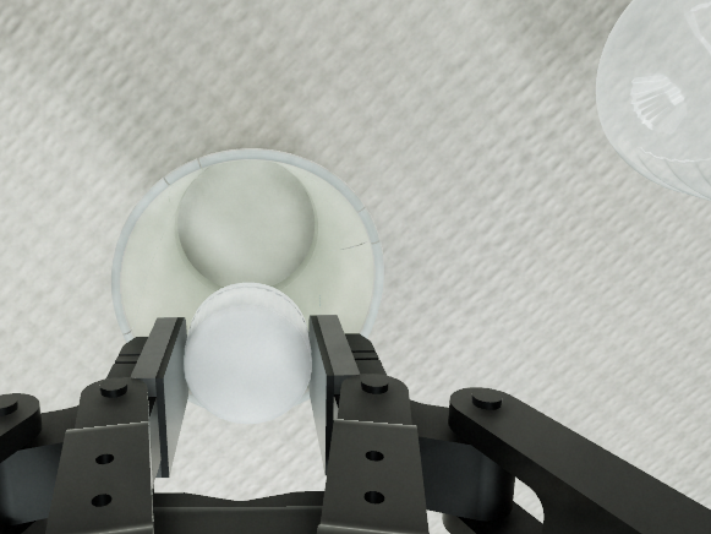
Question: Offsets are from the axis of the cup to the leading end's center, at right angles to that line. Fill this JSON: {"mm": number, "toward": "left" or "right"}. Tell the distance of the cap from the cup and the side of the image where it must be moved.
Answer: {"mm": 1.0, "toward": "right"}
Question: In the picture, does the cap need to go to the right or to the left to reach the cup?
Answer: It needs to go to the right.
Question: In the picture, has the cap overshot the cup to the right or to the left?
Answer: It has overshot to the left.
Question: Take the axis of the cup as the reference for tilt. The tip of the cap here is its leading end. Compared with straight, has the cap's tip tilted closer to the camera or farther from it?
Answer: Farther from the camera.
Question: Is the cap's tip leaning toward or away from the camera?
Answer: It's leaning away from the camera.
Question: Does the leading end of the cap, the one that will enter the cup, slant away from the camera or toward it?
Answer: away
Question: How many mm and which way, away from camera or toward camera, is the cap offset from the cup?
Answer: 13.5 mm away from the camera.
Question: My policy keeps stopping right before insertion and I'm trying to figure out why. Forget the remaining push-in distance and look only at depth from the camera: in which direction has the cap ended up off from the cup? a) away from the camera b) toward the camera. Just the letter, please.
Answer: a
